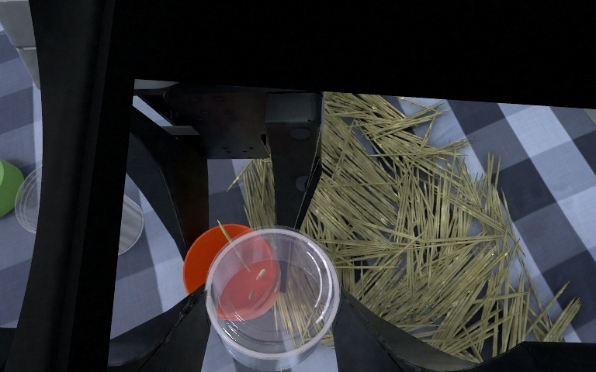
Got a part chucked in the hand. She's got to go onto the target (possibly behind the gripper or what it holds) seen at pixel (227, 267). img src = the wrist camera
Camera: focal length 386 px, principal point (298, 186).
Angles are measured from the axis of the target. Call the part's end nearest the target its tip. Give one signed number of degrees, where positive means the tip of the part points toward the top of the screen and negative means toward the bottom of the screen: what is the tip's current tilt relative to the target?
-12.4
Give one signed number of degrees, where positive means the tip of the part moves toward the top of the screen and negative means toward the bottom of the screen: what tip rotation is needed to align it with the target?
12.4
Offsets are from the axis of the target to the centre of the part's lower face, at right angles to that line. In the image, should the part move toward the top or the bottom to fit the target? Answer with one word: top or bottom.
top
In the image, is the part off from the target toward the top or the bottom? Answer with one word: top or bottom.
bottom
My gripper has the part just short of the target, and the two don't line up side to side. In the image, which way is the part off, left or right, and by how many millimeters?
Right, 24 mm
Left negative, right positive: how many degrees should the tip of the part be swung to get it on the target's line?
8.7°
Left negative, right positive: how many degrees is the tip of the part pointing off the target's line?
-8.7°
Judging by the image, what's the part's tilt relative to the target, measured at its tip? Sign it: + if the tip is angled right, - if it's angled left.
-8.7°
